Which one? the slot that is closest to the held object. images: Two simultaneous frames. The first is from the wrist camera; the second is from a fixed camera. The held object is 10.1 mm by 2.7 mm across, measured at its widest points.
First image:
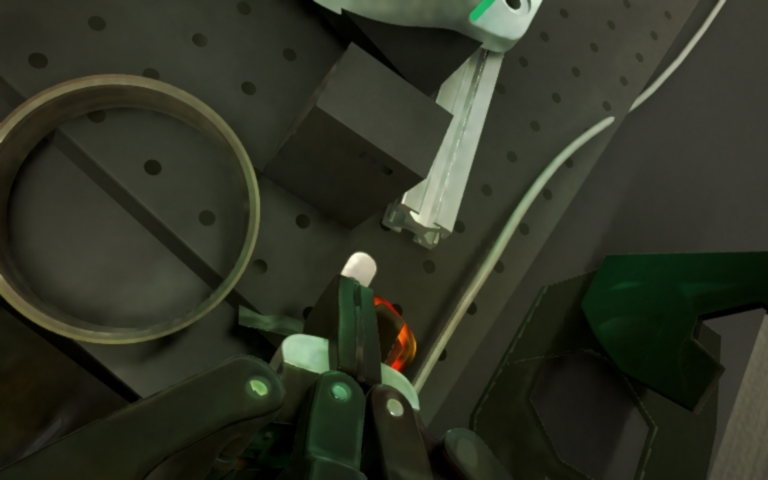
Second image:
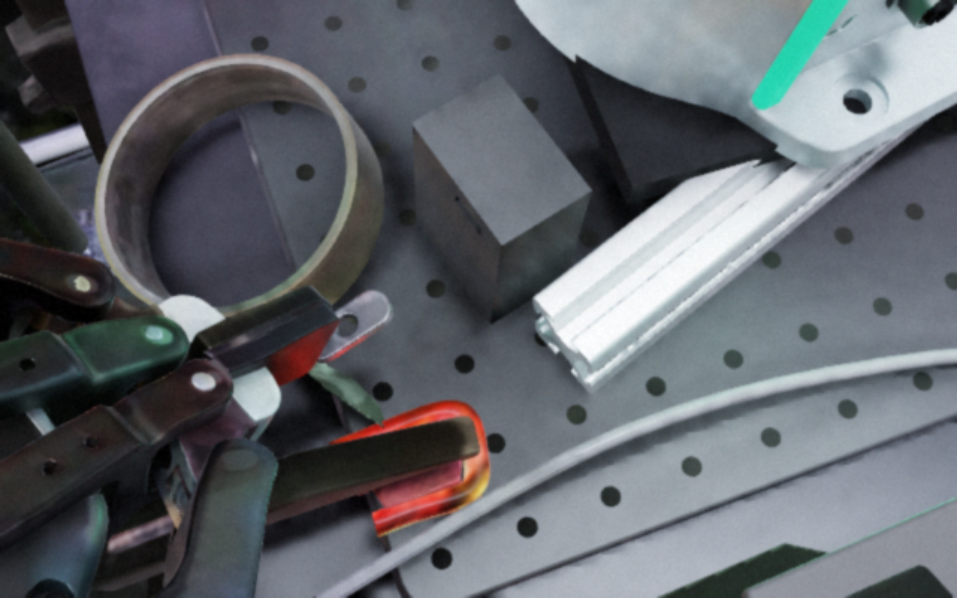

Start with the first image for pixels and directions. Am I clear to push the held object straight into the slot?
Not yet. Tilt the held object's rear end 5° right and 9° to the near side, pivoting on its leading end. Twist it 5° clockwise, as seen from its rear end. Move the held object 9.8 mm left. Then slide it straight in.

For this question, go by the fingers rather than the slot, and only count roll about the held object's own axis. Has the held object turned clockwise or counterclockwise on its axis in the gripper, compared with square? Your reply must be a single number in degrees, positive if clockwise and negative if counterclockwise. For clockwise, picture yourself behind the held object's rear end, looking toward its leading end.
-8
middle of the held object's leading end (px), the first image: (367, 254)
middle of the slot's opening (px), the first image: (376, 163)
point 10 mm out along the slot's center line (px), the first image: (364, 188)
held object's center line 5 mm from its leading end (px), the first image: (360, 268)
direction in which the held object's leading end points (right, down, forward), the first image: [0.47, -0.83, 0.30]
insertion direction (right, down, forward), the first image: [0.37, -0.82, 0.45]
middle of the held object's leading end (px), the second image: (388, 300)
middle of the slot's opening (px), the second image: (468, 215)
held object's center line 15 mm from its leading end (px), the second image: (336, 333)
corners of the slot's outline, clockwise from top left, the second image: (455, 194), (481, 228), (480, 236), (455, 201)
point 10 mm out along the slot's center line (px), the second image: (435, 234)
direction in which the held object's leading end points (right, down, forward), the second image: [0.84, -0.54, 0.06]
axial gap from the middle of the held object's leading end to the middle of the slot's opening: 30.3 mm
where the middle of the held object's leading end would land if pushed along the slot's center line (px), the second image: (489, 239)
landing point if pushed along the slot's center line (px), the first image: (403, 177)

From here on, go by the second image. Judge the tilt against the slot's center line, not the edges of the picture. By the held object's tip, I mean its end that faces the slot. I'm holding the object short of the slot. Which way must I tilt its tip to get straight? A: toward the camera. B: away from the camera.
B

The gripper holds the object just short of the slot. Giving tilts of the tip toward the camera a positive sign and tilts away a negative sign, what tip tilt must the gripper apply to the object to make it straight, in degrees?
-10°
